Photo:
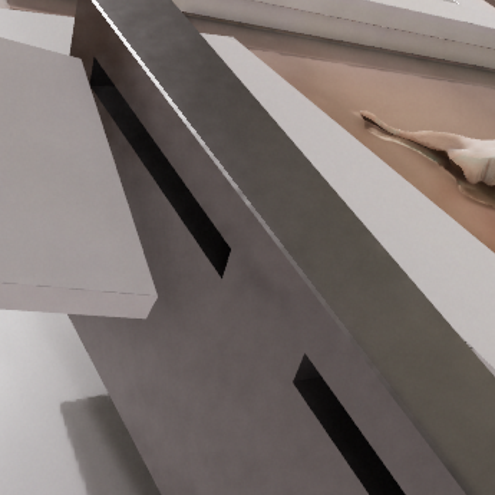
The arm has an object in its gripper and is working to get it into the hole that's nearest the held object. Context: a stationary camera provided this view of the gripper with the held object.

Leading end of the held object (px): [110, 176]
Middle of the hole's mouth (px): [152, 157]
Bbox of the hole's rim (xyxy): [89, 56, 231, 279]
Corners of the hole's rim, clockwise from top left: [94, 56], [231, 249], [222, 279], [89, 84]
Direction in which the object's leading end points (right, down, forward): [0.73, 0.05, 0.68]
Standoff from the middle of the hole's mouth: 7.6 mm
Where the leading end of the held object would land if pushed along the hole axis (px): [158, 176]
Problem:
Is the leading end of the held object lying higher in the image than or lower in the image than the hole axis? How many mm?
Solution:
2.9 mm lower
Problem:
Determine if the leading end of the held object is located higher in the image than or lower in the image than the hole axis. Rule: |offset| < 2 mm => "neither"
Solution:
Lower
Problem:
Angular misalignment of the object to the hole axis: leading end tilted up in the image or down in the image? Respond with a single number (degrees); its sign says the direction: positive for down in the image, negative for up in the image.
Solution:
+10
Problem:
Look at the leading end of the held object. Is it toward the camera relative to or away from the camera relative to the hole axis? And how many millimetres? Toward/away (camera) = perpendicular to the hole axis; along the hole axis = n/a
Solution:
1.7 mm toward
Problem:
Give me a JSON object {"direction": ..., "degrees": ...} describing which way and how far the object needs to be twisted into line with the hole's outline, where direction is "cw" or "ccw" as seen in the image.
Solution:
{"direction": "ccw", "degrees": 8}
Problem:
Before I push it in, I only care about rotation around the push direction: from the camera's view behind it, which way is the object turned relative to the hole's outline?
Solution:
Clockwise
